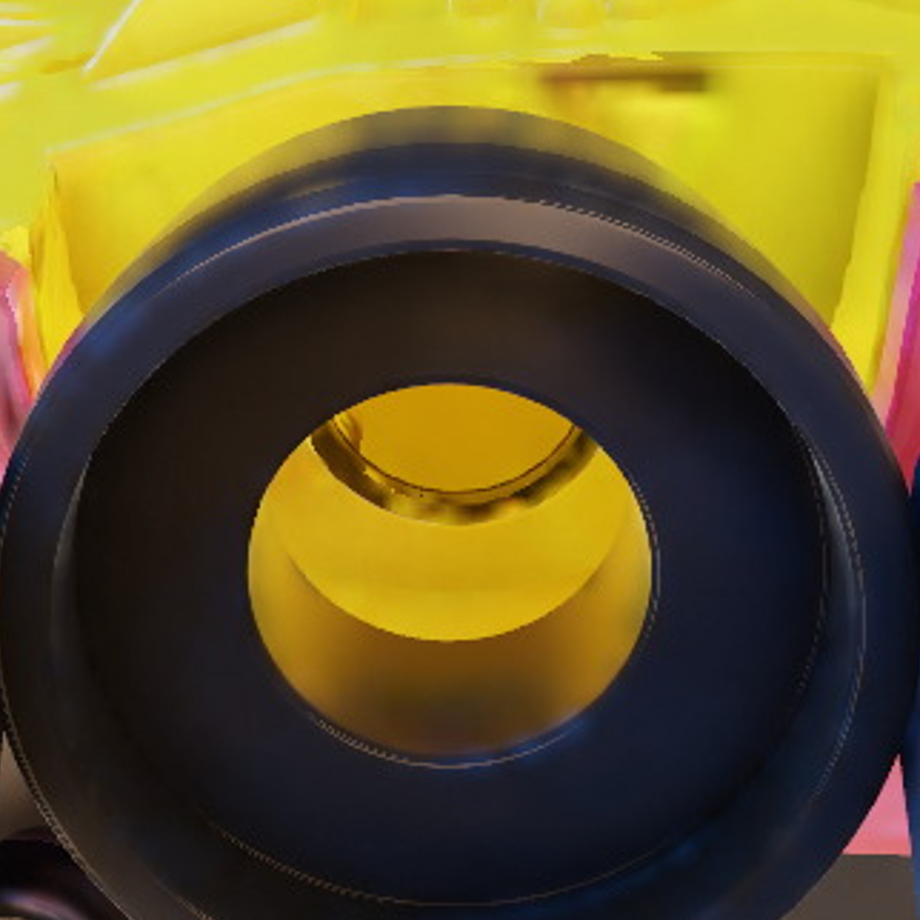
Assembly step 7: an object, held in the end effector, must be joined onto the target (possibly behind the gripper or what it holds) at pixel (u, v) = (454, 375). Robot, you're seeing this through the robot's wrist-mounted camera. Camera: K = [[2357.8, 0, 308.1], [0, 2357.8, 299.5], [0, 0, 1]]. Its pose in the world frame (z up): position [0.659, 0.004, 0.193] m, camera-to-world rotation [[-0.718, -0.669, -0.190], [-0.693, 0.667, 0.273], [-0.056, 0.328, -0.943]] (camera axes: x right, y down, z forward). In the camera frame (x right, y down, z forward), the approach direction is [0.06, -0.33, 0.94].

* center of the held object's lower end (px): [447, 471]
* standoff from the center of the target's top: 0.0035 m
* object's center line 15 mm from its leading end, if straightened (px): [447, 584]
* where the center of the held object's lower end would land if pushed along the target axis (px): [447, 448]
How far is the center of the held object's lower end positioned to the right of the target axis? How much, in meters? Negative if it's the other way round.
-0.0005
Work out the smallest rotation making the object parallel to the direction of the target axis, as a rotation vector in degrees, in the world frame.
[-2, -1, 0]
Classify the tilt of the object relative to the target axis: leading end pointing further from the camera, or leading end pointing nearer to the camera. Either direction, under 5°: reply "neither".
neither
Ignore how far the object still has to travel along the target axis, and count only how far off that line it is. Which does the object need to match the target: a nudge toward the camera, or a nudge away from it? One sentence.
It needs a nudge toward the camera.
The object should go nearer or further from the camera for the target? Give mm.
Nearer, 4.7 mm.
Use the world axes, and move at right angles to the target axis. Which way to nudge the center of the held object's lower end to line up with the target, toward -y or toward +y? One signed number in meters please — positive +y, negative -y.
-0.0036
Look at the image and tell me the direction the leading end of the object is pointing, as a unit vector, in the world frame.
[-0.02, 0.03, -1.00]
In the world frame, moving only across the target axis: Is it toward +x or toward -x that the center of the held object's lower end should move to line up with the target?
+x
